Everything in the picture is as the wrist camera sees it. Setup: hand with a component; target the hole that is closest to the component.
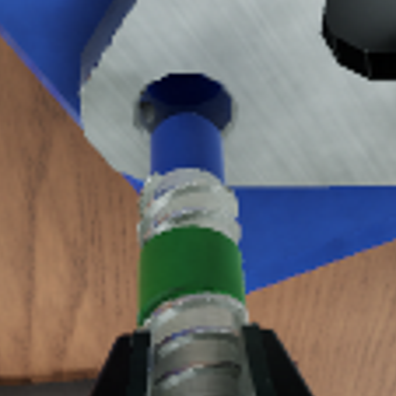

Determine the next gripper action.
Tilt the component's rear end 4 degrees away from the camera, pivoting on its leading end. Then slide it straight in.

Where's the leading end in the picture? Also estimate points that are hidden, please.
x=185, y=136

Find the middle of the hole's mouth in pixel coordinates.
x=184, y=114

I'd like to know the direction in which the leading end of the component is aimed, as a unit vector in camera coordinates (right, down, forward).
[-0.04, -0.76, 0.65]

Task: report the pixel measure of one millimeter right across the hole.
4.5

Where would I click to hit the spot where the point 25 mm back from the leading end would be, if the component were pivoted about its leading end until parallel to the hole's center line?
x=188, y=220

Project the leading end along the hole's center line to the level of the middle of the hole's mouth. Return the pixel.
x=185, y=111
